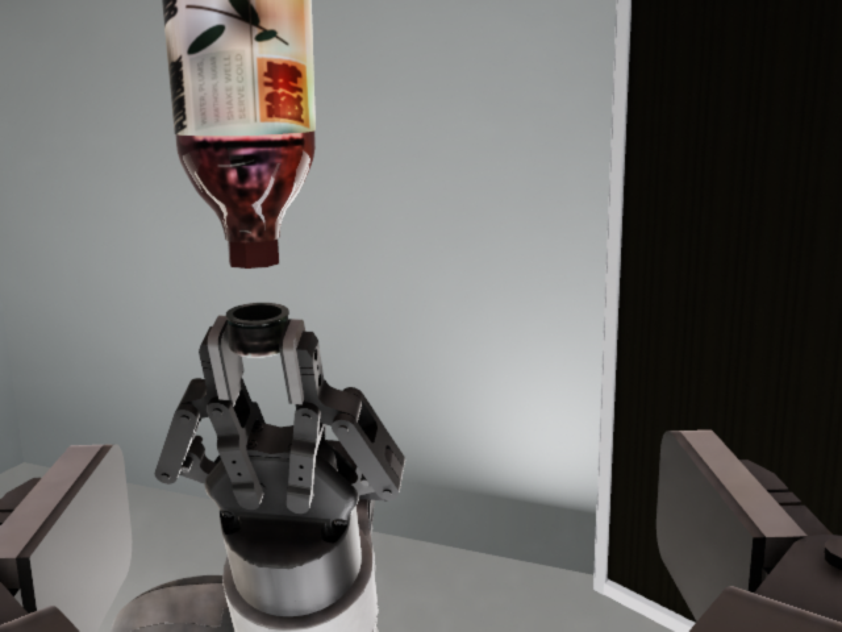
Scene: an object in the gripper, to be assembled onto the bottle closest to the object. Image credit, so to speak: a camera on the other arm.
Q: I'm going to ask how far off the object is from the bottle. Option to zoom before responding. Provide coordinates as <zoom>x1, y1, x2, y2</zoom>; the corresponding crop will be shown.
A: <zoom>190, 230, 330, 370</zoom>
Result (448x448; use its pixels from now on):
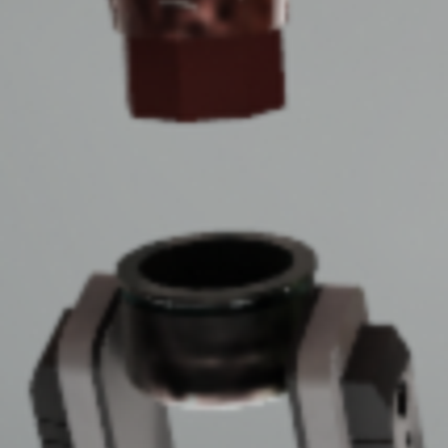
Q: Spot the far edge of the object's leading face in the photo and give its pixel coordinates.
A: (214, 231)
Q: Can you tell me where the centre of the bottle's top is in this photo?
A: (206, 106)
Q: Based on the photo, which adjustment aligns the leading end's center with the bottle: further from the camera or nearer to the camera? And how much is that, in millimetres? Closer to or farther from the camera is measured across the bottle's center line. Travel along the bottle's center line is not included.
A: Can't tell exactly from this view: somewhere between 5.0 mm nearer and 9.0 mm further. I'd look again from closer, or from another side.
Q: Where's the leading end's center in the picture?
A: (216, 263)
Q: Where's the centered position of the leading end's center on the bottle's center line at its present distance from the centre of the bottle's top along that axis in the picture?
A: (216, 263)
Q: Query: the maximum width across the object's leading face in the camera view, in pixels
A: 202 px
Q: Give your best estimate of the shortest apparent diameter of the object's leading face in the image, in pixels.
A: 65 px
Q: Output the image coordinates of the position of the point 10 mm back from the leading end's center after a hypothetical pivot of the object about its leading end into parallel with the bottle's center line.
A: (220, 328)
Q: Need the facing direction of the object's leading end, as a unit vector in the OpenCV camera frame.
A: [0.00, -0.94, -0.34]
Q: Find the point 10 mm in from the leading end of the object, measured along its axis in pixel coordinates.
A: (220, 326)
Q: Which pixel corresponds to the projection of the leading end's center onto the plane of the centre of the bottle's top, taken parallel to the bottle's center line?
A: (206, 107)
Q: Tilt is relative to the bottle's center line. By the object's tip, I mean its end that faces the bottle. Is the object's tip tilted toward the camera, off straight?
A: Yes.
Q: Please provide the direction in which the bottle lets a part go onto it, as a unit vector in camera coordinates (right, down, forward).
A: [-0.01, -0.97, -0.26]
